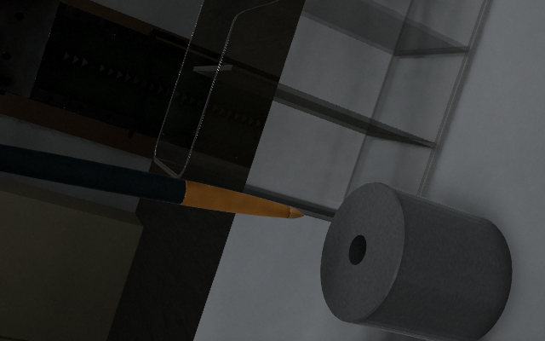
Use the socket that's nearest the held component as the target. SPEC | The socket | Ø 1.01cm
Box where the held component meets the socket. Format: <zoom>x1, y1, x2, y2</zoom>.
<zoom>220, 140, 420, 340</zoom>
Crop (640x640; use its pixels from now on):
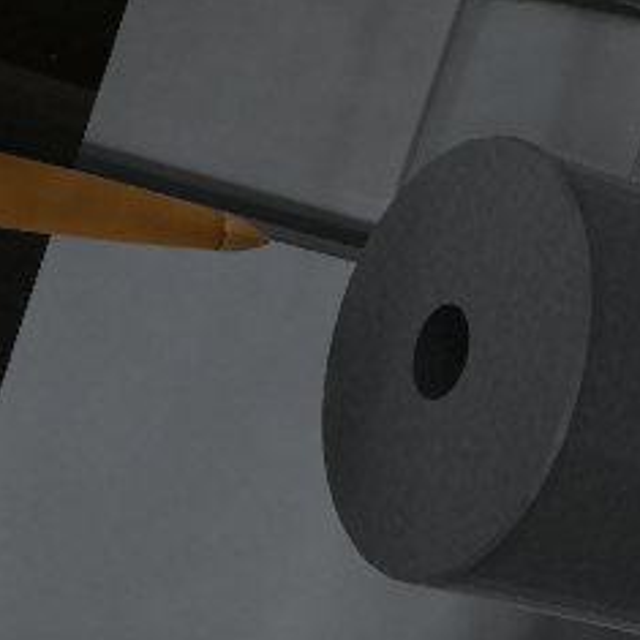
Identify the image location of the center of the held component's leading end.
[271, 241]
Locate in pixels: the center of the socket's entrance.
[440, 351]
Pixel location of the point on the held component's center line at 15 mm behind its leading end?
[140, 216]
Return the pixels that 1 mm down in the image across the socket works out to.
9.8
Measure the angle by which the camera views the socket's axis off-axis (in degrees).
58
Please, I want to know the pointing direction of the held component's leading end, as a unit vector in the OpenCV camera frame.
[0.88, 0.20, 0.43]
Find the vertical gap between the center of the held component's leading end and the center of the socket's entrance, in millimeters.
19.2
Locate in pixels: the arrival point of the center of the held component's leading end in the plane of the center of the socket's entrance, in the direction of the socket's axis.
[428, 287]
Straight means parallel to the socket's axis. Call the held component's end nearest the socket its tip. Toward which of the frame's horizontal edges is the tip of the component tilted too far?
Toward the top edge
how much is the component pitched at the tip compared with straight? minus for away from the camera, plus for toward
-3°
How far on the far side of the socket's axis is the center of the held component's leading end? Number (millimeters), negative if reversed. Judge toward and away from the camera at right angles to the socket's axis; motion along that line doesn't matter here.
5.6
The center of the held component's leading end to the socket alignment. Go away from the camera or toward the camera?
Toward
